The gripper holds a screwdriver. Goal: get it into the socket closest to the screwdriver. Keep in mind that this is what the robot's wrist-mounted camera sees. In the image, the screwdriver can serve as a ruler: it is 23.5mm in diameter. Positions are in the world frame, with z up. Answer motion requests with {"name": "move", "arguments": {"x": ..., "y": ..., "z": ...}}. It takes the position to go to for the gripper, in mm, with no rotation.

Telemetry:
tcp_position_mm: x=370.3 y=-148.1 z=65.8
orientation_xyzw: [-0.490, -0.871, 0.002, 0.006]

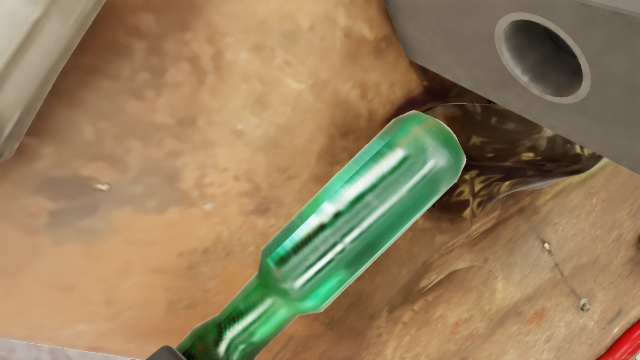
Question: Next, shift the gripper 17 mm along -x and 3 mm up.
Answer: {"name": "move", "arguments": {"x": 353.3, "y": -148.1, "z": 68.8}}
